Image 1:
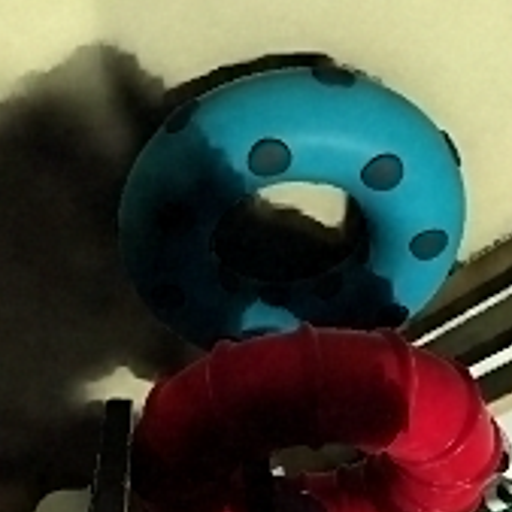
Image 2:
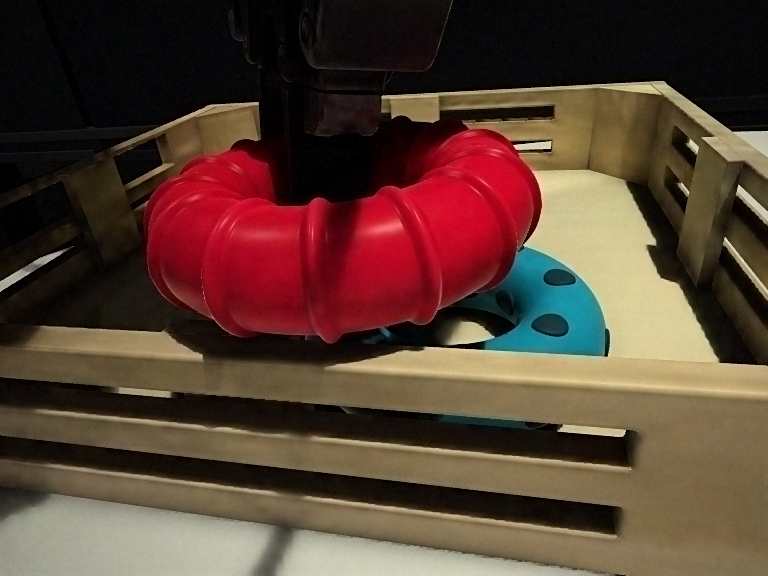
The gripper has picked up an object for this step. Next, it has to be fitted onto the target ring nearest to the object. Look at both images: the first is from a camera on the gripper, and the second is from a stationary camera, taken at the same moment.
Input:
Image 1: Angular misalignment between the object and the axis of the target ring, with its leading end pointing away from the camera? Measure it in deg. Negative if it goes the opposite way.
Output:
-0.6
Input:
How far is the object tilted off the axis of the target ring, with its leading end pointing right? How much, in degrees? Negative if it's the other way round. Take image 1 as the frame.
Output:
0.7
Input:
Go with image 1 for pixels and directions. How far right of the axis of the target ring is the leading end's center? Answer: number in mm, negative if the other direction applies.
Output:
-3.9
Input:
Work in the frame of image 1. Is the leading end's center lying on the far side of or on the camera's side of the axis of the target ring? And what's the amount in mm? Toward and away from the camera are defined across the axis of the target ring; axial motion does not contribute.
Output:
far side, 34.2 mm
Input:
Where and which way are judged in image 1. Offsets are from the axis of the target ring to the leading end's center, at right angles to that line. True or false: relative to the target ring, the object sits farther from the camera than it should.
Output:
True
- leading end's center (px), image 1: (302, 416)
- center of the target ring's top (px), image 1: (294, 274)
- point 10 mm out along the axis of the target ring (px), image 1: (299, 300)
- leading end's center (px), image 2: (350, 257)
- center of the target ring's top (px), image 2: (448, 284)
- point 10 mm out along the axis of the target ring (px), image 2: (447, 256)
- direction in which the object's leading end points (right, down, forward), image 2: [0.10, 0.86, 0.49]
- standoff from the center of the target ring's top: 22.3 mm
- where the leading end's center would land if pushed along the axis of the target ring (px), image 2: (359, 325)
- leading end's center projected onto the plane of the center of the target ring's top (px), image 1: (293, 356)
